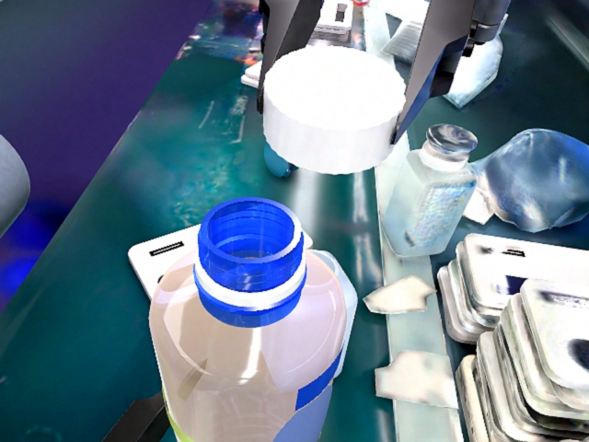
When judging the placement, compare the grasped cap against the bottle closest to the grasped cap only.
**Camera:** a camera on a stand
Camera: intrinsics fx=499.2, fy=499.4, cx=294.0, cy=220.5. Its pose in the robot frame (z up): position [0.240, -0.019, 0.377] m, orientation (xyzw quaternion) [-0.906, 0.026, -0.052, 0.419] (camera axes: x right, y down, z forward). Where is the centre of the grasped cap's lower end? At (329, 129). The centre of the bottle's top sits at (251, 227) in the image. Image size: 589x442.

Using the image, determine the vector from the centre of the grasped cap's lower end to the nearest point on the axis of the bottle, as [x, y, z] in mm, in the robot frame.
[-21.3, -7.5, 0.0]
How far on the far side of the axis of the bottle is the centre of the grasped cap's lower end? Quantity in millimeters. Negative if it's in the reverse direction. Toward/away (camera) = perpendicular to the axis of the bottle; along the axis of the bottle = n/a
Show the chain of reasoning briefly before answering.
Leading end at (329, 129), bottle at (251, 227)
Gap along the axis ≈ 29.3 mm
Pushed straight on, it lands at (318, 211)
Its miss has a component of 21.5 px away from the camera
Scale that way ≈ 2.1 px/mm
Offset = 21.5 / 2.1 = 10.2 mm
Final answer: 10.2
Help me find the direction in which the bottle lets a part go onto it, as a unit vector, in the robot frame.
[0.00, 0.00, -1.00]
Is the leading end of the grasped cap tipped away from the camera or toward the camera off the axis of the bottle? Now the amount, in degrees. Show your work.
Leading end at (329, 129)
10 mm back along its center line: (333, 98)
If it were straight, that would be at (334, 95)
The difference has a component of 2.5 px toward the camera
At about 1.73 px/mm, that's 2.5 / 1.73 = 1.4 mm
Its upper end leans asin(1.4 / 10) = 8° that way, so its leading end points away from the camera
Final answer: 8° away
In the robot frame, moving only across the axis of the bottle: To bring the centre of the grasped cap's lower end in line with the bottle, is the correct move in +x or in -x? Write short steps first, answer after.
Move right ≈ -20.1 mm, along [0.99, -0.13, 0.00]
Move away from the camera ≈ -10.2 mm, along [0.13, 0.99, 0.00]
x: -20.1 × 0.99 + -10.2 × 0.13 = -21.2 mm
Final answer: -x
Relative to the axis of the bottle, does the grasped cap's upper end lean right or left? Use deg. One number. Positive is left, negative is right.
1
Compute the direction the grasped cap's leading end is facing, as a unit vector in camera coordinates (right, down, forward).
[-0.05, 0.66, 0.75]
